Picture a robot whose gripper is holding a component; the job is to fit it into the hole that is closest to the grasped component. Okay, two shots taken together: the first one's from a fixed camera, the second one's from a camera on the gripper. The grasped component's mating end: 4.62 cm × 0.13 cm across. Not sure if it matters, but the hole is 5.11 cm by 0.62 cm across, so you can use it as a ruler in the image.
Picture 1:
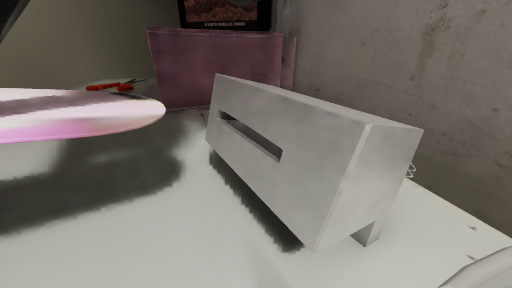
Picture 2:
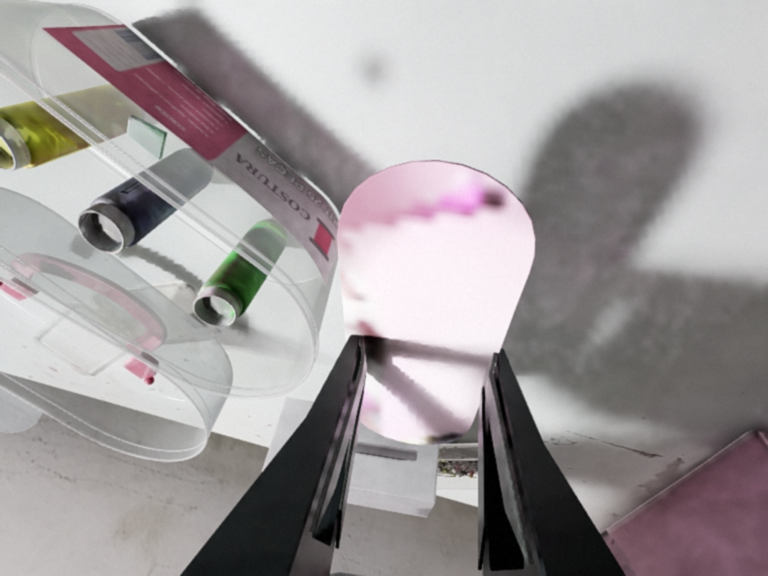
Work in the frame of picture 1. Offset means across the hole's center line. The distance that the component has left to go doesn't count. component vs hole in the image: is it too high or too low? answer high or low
high
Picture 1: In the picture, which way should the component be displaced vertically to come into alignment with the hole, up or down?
Down
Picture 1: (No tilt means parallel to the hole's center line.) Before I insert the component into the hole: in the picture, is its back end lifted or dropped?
Dropped
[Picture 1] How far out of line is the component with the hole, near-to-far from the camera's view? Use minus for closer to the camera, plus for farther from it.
+18 mm
